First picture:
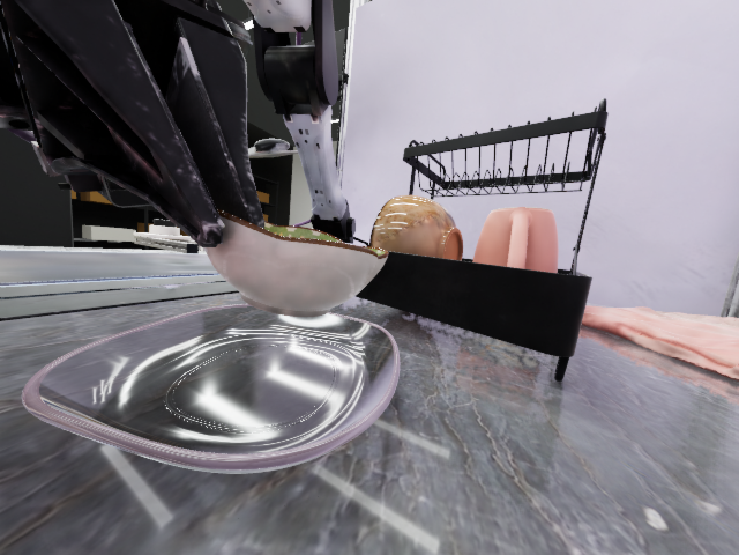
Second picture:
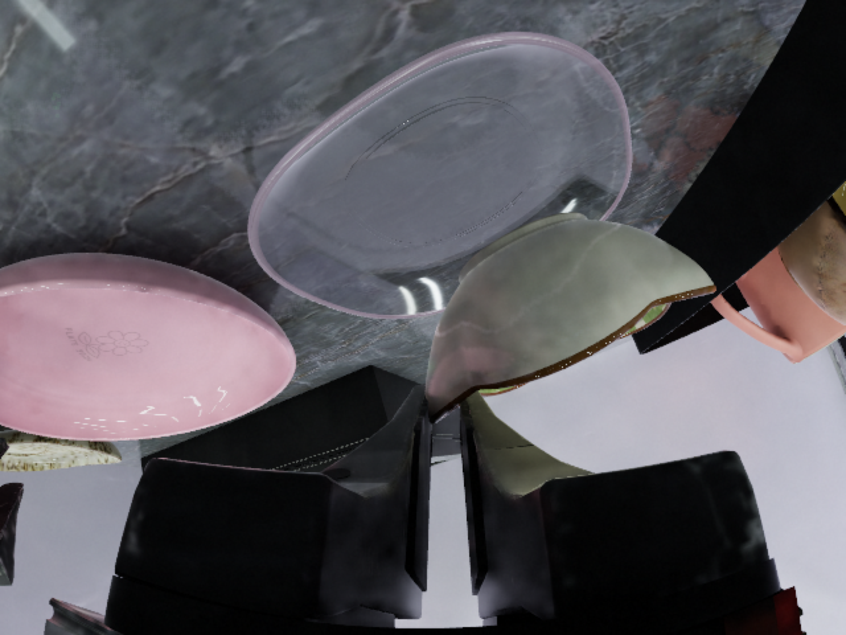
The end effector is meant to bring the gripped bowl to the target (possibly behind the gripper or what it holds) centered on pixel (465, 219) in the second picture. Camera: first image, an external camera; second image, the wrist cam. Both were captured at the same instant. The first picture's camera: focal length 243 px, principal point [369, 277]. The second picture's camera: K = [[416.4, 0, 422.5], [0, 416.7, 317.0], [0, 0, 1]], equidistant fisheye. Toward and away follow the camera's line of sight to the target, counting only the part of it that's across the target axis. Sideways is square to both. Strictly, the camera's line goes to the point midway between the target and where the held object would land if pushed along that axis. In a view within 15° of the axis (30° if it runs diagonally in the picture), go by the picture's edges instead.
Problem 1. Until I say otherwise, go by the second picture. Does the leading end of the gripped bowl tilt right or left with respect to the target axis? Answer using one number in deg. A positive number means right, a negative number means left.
-1.6
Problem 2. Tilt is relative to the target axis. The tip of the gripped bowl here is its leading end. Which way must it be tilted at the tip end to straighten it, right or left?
right
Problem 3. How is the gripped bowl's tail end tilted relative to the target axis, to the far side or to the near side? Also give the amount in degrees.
far side, 9.3°
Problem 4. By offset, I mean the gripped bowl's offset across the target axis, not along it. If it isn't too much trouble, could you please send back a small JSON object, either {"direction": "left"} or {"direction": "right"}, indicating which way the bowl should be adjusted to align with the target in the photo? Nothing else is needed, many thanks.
{"direction": "left"}
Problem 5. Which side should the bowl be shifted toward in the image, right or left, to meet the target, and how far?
Left, 14.1 mm
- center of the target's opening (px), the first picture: [266, 342]
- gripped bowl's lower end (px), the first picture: [288, 300]
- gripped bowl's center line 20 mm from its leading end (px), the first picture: [295, 267]
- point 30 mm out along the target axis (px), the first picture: [269, 287]
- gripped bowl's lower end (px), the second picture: [523, 250]
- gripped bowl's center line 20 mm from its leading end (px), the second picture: [548, 301]
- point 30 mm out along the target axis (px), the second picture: [495, 287]
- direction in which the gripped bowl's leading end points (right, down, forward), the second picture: [-0.37, -0.90, 0.24]
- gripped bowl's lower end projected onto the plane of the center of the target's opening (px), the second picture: [501, 205]
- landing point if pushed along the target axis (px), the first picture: [286, 334]
